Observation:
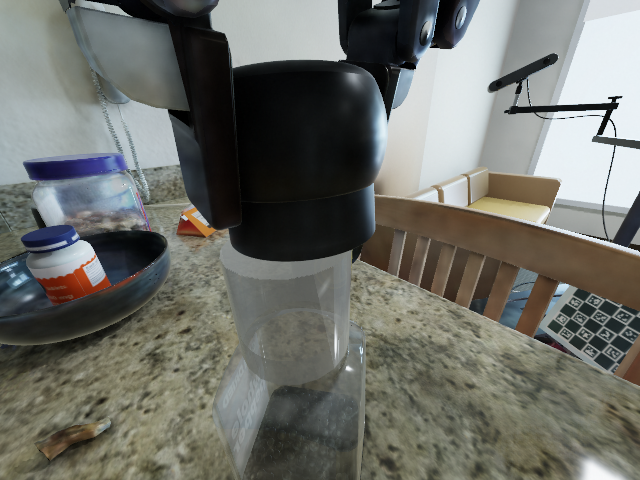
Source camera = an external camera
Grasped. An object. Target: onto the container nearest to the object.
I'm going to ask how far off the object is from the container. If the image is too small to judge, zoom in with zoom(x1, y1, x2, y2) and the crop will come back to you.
zoom(150, 0, 520, 370)
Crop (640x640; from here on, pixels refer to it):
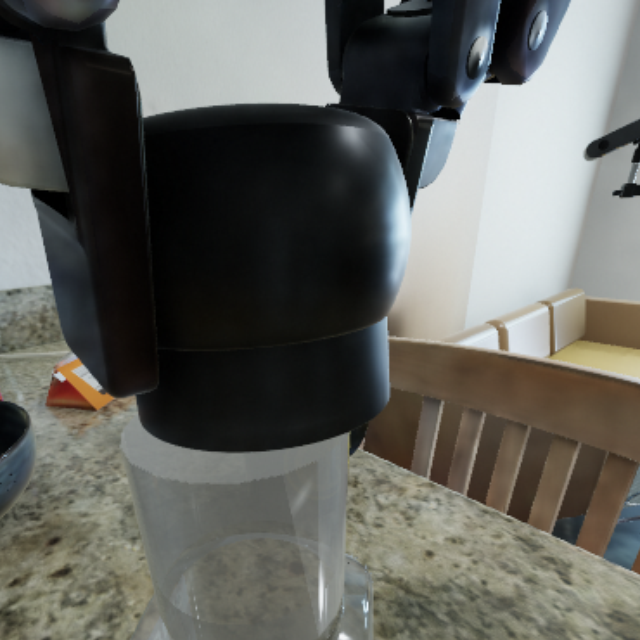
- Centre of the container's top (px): (237,420)
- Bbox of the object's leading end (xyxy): [140, 361, 389, 454]
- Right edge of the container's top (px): (346,411)
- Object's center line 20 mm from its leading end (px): (255,291)
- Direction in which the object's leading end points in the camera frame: [0.07, 0.92, 0.39]
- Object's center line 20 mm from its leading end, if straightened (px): (259,291)
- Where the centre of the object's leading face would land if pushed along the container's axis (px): (266,408)
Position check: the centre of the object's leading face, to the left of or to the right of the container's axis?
Right
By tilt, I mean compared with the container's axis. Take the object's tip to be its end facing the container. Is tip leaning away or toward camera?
toward
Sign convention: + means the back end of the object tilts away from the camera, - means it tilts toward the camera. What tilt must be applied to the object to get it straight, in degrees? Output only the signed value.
-2.5
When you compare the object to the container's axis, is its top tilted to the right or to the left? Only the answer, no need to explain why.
Left
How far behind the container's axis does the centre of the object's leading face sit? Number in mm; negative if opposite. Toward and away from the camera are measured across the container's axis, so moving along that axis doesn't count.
4.3
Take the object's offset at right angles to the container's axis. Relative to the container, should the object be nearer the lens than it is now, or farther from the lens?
Nearer
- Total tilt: 3.2 degrees
